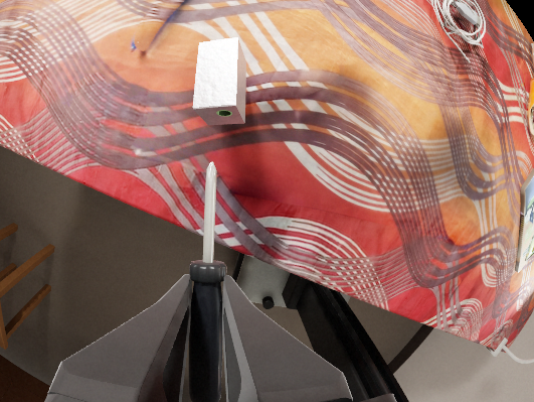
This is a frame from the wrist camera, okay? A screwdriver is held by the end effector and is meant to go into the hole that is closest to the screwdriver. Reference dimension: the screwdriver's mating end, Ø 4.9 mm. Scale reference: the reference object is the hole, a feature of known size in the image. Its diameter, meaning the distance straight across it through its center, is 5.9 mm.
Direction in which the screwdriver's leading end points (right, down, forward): [0.04, -1.00, -0.04]
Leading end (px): (212, 162)
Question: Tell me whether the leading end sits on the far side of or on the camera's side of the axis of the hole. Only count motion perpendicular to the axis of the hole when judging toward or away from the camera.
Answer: Far side
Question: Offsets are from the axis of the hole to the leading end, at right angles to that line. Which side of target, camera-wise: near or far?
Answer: Far.
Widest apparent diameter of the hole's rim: 13 px
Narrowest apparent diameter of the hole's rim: 5 px
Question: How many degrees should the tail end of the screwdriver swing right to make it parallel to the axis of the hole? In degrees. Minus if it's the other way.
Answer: 0
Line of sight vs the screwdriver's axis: 78 degrees
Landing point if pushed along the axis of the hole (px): (214, 115)
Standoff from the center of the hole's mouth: 22.7 mm
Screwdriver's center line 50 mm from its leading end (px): (207, 273)
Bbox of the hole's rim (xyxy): [217, 110, 230, 115]
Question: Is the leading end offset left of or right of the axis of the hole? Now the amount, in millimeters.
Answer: Left, 4.5 mm
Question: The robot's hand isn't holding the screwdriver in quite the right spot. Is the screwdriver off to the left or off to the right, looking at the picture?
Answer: It's off to the left.
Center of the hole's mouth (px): (224, 113)
